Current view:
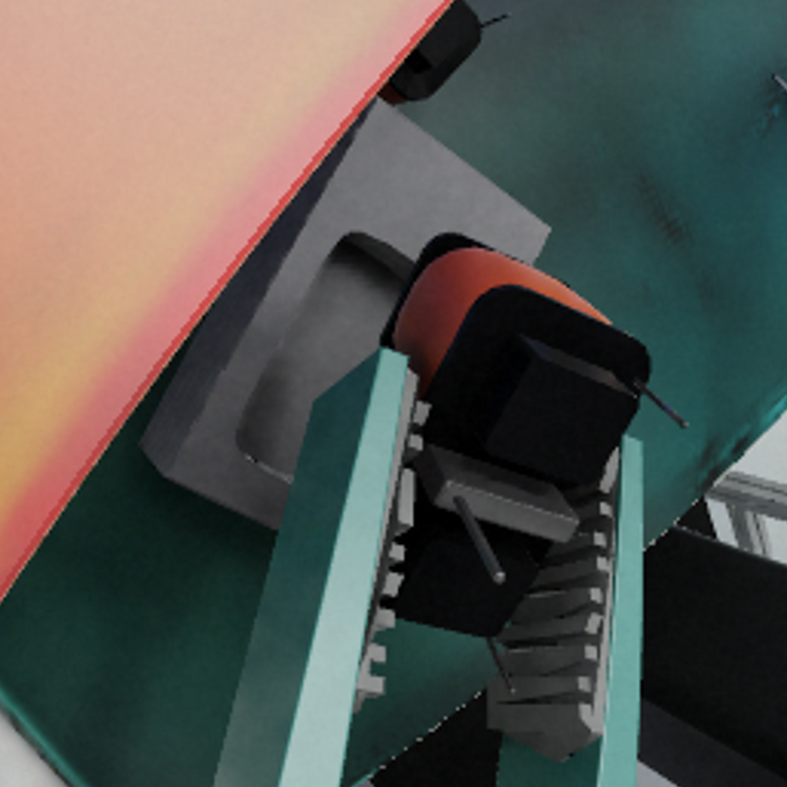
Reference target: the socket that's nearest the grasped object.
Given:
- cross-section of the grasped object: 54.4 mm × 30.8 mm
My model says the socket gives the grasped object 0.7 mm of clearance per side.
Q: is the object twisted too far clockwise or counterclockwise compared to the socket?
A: counterclockwise
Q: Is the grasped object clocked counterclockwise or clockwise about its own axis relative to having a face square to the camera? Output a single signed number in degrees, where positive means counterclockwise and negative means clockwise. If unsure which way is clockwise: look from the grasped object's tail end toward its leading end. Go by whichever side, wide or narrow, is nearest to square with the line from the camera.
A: +35
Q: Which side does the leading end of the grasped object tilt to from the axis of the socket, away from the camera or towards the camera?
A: Away
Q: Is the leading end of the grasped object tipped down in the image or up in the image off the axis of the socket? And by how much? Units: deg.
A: 19 deg up
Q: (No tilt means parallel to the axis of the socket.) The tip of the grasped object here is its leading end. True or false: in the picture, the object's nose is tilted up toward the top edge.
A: True
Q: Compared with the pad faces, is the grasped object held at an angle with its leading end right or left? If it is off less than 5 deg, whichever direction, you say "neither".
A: neither
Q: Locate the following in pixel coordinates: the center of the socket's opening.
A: (346, 366)
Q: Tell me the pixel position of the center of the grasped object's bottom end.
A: (441, 393)
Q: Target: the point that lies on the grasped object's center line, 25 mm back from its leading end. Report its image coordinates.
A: (484, 465)
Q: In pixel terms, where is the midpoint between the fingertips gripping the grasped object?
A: (477, 428)
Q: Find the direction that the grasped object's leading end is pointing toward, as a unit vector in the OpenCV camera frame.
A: [-0.21, -0.34, 0.92]
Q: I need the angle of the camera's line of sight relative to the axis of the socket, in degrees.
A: 24
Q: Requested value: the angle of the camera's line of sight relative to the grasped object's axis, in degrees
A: 29
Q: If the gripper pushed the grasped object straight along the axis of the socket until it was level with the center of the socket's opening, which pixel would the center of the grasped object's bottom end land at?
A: (345, 365)
